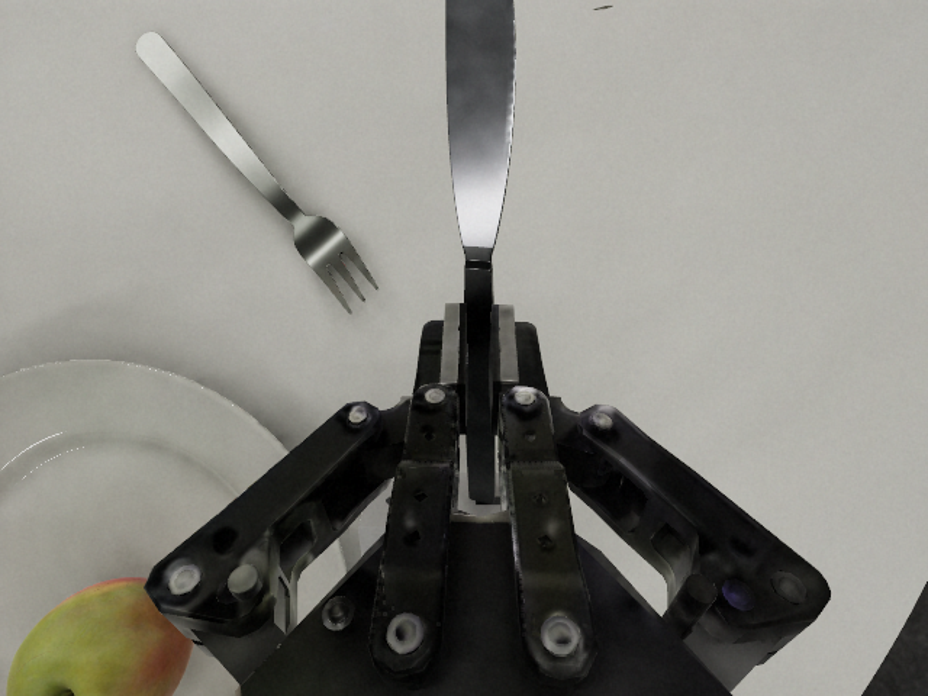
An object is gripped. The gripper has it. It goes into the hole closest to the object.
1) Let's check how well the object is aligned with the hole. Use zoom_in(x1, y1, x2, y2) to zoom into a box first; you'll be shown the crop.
zoom_in(410, 410, 560, 560)
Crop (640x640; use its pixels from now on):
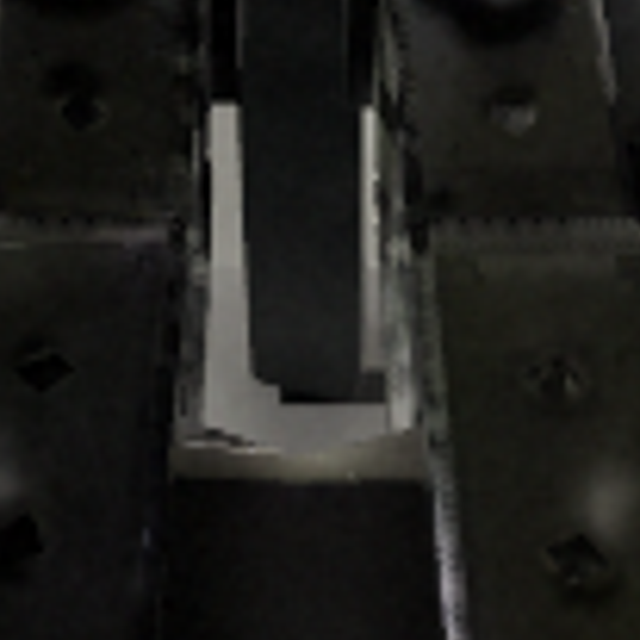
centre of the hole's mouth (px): (345, 387)
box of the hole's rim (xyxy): [279, 368, 413, 406]
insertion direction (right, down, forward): [0.02, 0.91, 0.41]
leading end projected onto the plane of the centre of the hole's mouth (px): (307, 383)
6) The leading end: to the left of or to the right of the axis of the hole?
left
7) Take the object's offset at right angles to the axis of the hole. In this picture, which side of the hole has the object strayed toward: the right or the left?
It has strayed toward the left.
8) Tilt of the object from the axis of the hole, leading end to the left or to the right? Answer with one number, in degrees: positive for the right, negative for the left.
0
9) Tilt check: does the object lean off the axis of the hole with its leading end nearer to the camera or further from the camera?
further
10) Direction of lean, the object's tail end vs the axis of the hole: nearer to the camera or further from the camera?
nearer
